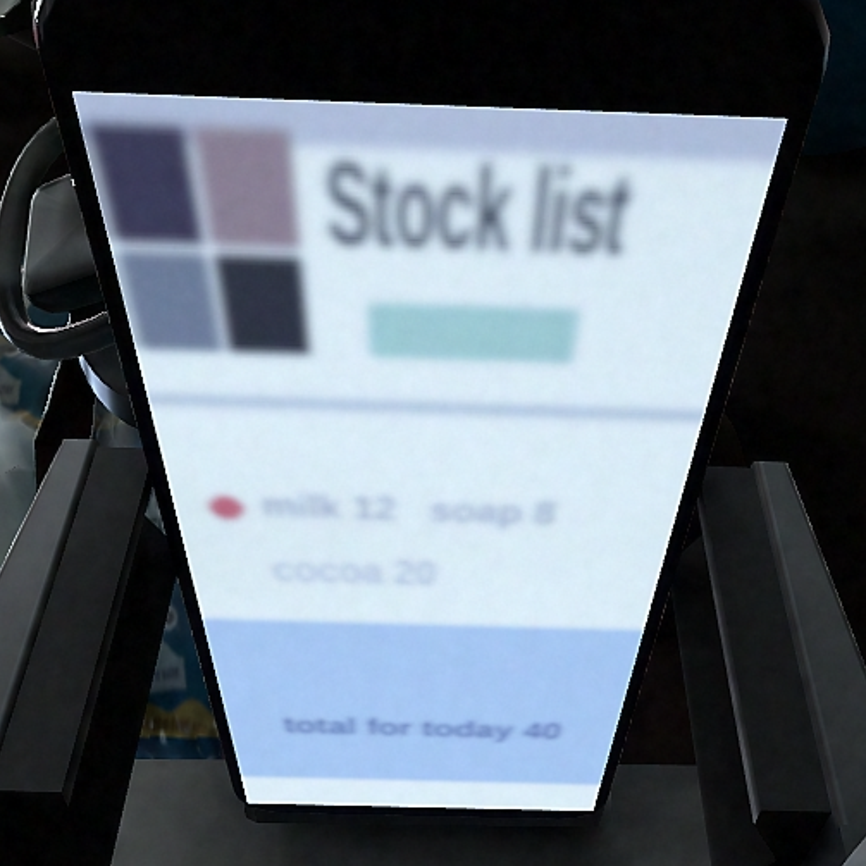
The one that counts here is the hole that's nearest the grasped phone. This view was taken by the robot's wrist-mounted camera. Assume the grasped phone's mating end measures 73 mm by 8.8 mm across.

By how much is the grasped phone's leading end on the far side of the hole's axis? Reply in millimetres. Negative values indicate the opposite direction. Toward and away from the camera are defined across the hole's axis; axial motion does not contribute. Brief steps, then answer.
Leading end at (421, 801), hole at (429, 801)
Gap along the axis ≈ 3.3 mm
Pushed straight in, it lands at (421, 808)
Its miss has a component of 7.0 px nearer to the camera
Scale that way ≈ 4.5 px/mm
Offset = 7.0 / 4.5 = 1.6 mm
Answer: -1.6
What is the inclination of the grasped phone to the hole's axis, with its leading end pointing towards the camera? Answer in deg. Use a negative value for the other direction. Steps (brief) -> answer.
If it were straight, the grasped phone would be seen about 25° from end-on
It's seen about 29° from end-on
Its tail end leans 29 - 25 = 4° further from the camera, so its leading end points nearer to the camera
Answer: 4
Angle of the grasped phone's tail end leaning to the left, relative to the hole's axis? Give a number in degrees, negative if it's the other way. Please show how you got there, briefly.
Leading end at (421, 801)
50 mm back along its center line: (423, 654)
If it were straight, that would be at (421, 670)
The difference has a component of 2.1 px to the right
At about 6.11 px/mm, that's 2.1 / 6.11 = 0.3 mm
Its tail end leans asin(0.3 / 50) = 0° that way
Answer: 0
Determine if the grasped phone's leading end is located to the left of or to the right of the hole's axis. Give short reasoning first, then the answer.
Leading end at (421, 801), hole at (429, 801)
Gap along the axis ≈ 3.3 mm
Pushed straight in, it lands at (421, 808)
Its miss has a component of 7.8 px to the left
Scale that way ≈ 4.91 px/mm
Offset = 7.8 / 4.91 = 1.6 mm
Answer: left
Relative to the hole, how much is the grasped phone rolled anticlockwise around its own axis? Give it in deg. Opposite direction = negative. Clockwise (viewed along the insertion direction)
-1
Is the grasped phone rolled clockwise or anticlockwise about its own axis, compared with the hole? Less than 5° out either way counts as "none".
none
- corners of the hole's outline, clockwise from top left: (248, 775), (609, 779), (613, 826), (242, 823)
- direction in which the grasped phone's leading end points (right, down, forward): [-0.03, 0.59, 0.81]
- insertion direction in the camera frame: [-0.03, 0.53, 0.84]
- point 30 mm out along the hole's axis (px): (430, 730)
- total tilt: 4°
